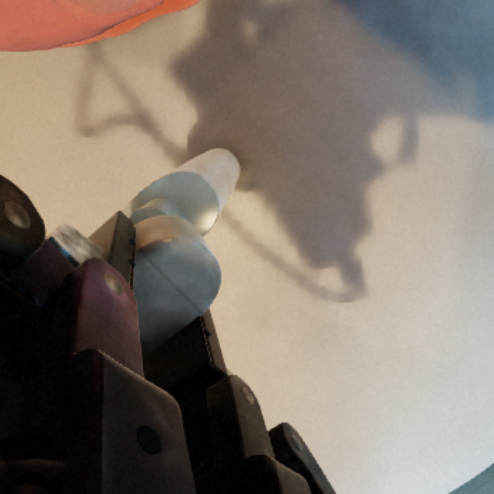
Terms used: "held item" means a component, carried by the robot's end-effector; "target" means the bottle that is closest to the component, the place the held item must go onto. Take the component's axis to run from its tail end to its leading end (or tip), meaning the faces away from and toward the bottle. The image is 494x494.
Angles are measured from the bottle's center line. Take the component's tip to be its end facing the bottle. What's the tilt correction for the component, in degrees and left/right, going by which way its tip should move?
23° right
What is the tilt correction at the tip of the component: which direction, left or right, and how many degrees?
Right, 23°
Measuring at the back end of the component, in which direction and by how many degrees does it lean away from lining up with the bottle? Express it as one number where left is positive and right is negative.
-23°
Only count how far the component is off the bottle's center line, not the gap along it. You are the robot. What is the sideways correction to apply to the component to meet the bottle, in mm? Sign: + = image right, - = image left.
-1 mm
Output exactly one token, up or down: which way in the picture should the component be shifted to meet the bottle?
up
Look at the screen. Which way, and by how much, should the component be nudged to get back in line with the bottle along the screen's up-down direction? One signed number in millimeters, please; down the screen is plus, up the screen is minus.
-9 mm
